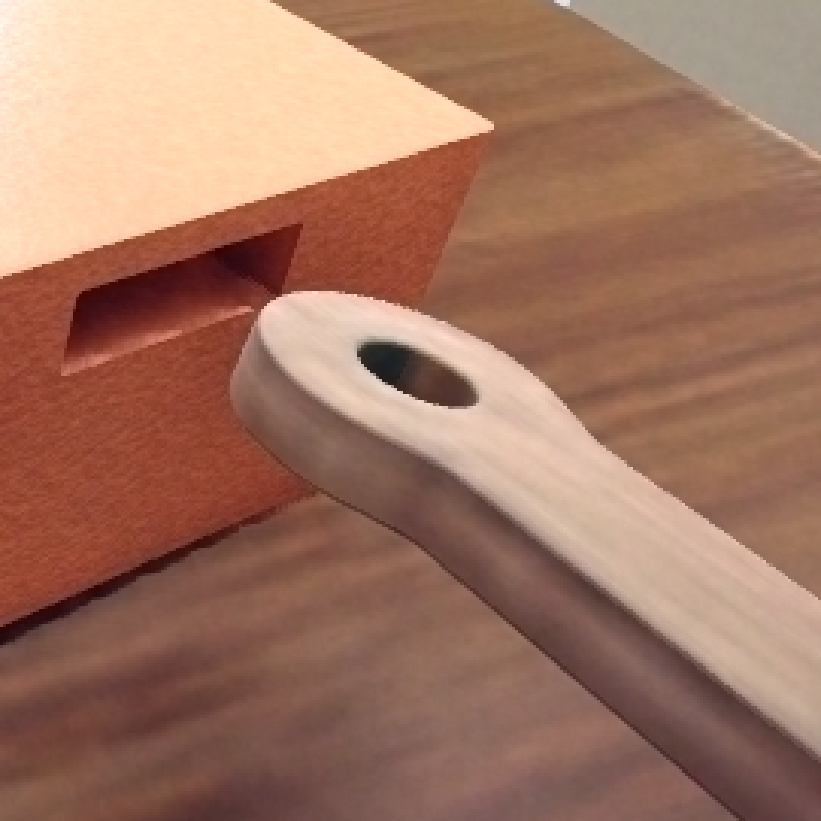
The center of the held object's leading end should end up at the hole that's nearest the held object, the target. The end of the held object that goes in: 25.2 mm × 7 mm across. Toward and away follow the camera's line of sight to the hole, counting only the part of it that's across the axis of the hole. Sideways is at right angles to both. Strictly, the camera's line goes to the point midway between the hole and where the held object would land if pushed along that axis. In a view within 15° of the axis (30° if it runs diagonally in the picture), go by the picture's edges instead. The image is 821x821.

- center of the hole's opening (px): (185, 297)
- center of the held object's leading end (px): (290, 323)
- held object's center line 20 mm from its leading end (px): (470, 463)
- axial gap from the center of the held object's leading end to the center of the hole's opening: 10.5 mm
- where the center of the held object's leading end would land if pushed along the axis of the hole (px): (206, 261)
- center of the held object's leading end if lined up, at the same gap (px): (266, 361)
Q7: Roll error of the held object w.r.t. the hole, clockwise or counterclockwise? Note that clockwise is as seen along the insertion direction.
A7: clockwise
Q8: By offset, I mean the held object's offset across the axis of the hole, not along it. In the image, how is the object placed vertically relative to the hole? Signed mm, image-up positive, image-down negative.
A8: +3.8 mm
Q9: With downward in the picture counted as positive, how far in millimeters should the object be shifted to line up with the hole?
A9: +3.8 mm
